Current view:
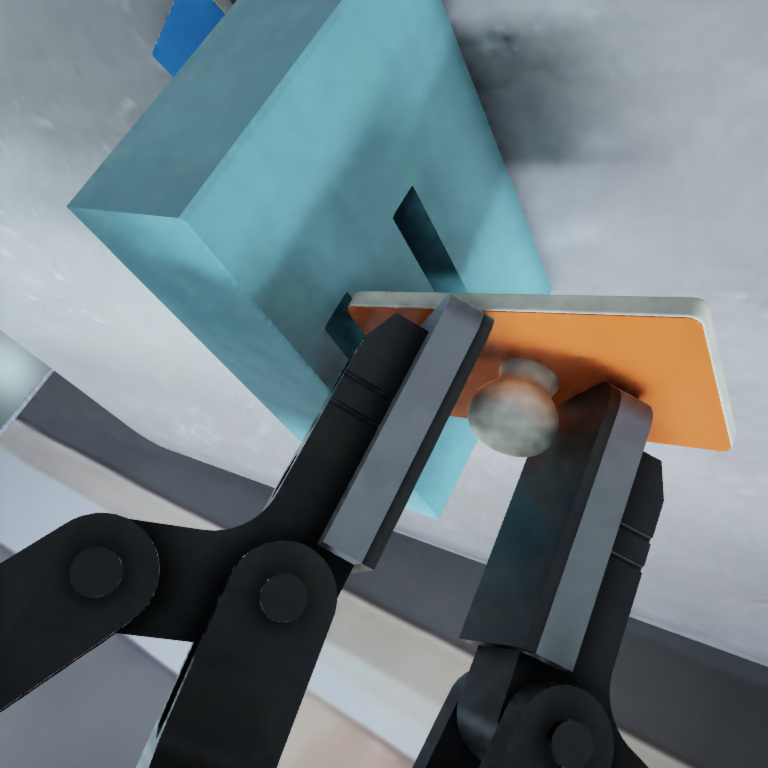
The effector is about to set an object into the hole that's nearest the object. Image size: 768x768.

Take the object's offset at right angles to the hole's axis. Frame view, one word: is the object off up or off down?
up
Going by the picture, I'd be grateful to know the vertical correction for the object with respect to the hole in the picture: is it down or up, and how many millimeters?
Down, 3 mm
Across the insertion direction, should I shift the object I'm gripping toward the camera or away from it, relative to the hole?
I should shift it away from the camera.
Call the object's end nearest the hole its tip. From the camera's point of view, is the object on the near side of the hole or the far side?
The near side.
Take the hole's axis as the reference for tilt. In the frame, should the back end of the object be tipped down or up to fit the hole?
down
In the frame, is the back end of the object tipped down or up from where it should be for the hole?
up
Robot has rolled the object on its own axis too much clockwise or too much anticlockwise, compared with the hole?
clockwise
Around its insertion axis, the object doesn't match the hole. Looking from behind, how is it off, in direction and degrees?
Clockwise by 2°
